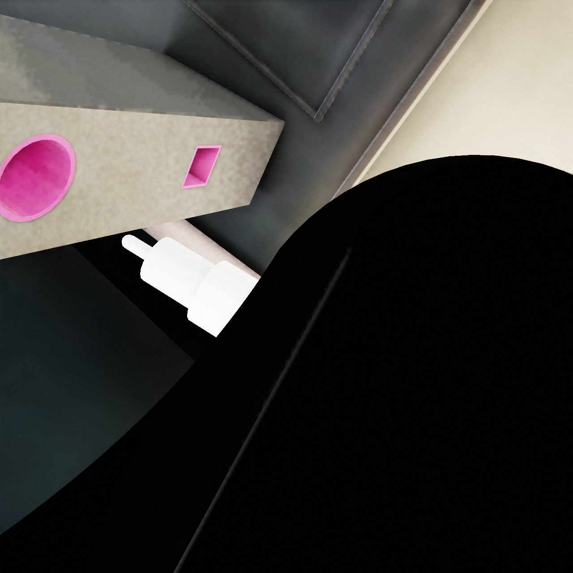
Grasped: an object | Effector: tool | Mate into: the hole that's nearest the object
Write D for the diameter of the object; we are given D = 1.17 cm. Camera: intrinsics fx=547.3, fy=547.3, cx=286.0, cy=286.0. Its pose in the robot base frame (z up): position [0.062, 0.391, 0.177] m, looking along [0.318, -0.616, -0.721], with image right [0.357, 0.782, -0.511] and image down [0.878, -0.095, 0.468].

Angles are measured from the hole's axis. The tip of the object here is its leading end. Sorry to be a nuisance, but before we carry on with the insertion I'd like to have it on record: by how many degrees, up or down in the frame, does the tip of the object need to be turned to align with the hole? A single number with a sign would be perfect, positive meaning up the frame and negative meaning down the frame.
+3°
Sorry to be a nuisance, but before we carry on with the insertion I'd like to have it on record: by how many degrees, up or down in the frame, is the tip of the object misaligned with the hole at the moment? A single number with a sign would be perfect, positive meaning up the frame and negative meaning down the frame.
-3°
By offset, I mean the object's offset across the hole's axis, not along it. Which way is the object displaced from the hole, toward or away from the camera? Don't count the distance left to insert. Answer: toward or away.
away
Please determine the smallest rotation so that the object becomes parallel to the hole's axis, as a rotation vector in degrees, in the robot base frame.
[3, -3, 1]
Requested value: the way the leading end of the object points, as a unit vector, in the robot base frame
[-0.69, -0.72, 0.08]
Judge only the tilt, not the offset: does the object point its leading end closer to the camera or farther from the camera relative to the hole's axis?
Closer
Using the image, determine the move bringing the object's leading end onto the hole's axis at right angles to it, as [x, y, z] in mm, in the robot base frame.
[-2.4, 2.2, 2.9]
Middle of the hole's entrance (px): [36, 179]
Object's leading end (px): [123, 238]
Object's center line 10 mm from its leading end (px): [170, 267]
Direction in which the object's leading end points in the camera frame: [-0.85, -0.51, 0.16]
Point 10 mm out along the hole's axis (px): [78, 207]
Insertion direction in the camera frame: [-0.82, -0.53, 0.23]
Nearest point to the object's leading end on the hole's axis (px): [112, 230]
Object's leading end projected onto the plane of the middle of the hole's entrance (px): [50, 188]
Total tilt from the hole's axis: 5 degrees
